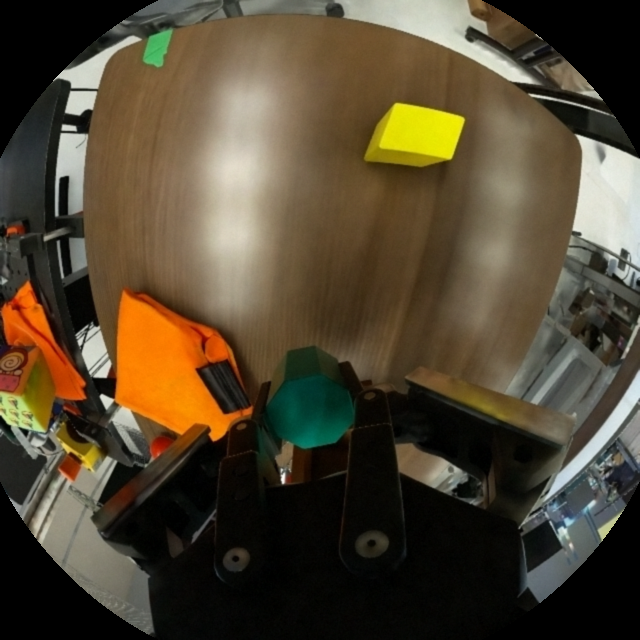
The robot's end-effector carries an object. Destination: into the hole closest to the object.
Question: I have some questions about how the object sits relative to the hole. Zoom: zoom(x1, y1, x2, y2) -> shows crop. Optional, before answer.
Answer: zoom(240, 320, 440, 520)
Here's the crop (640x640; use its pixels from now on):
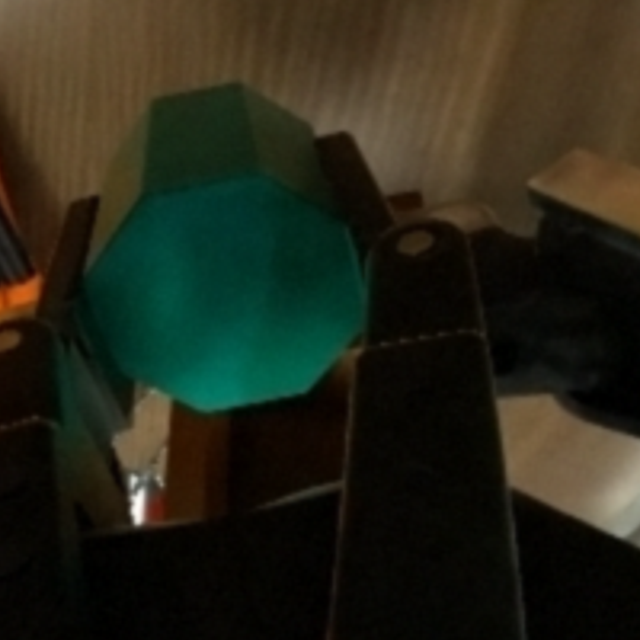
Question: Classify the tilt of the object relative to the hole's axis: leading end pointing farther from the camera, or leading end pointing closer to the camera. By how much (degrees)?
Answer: closer, 14 degrees
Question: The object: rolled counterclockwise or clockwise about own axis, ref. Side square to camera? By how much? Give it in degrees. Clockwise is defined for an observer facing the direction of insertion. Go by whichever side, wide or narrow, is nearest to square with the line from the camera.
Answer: clockwise, 4 degrees
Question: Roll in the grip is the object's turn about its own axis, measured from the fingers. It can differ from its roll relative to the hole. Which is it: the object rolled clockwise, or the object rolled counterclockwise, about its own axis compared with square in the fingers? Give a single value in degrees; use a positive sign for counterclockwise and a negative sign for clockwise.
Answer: 1
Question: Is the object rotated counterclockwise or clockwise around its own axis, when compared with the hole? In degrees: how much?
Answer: counterclockwise, 8 degrees
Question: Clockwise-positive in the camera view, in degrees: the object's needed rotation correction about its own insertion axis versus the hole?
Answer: 8°
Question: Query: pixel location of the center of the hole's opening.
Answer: (307, 438)
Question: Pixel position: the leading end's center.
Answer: (245, 329)
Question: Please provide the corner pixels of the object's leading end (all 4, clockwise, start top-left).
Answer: (190, 278), (285, 259), (317, 392), (194, 415)
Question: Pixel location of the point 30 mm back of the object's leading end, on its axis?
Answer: (207, 173)
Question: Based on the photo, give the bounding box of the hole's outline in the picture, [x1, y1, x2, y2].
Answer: [201, 342, 424, 540]
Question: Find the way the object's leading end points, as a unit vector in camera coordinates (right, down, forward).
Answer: [0.19, 0.96, 0.22]
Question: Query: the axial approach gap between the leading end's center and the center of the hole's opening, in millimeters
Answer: 39.4 mm
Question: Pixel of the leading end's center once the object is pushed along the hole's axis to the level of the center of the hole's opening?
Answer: (280, 444)
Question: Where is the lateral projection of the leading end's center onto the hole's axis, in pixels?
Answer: (278, 321)
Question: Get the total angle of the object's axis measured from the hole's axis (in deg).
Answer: 14 degrees
